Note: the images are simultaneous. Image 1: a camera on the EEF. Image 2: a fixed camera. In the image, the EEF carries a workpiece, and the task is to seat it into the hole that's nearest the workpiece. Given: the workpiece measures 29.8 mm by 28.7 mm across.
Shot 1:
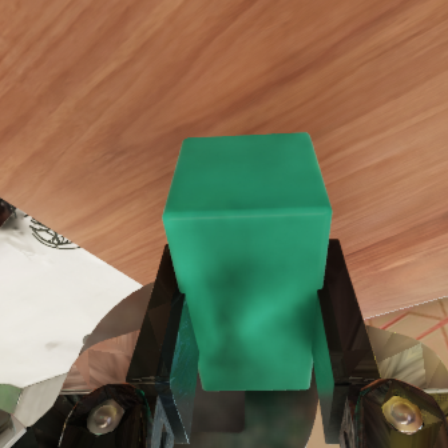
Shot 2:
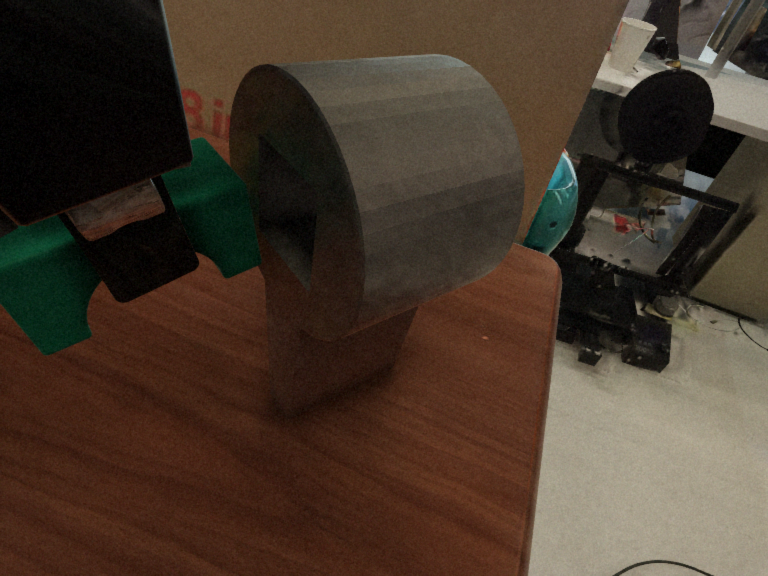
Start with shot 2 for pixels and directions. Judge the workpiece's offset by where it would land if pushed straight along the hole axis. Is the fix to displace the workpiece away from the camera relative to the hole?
No
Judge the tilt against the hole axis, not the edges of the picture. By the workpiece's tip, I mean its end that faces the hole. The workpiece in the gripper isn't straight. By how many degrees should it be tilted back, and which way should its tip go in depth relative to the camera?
5°, tip away from the camera
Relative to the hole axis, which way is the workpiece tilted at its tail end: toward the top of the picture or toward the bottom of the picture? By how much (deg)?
down, 7°
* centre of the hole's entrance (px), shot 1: x=192, y=371
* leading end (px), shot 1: x=254, y=343
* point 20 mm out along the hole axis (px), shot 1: x=181, y=342
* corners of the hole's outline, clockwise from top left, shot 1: x=150, y=321, x=246, y=321, x=244, y=432, x=128, y=430
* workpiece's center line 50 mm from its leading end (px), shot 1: x=247, y=208
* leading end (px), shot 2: x=234, y=201
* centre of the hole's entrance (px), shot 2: x=284, y=214
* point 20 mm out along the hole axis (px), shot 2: x=213, y=231
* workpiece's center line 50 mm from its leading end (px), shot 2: x=48, y=267
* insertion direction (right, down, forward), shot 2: [0.79, -0.30, 0.53]
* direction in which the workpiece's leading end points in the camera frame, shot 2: [0.80, -0.41, 0.43]
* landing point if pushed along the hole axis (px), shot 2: x=254, y=197
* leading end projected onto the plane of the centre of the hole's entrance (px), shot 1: x=255, y=352
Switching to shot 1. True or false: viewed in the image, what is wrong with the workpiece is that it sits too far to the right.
True
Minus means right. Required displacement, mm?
20 mm
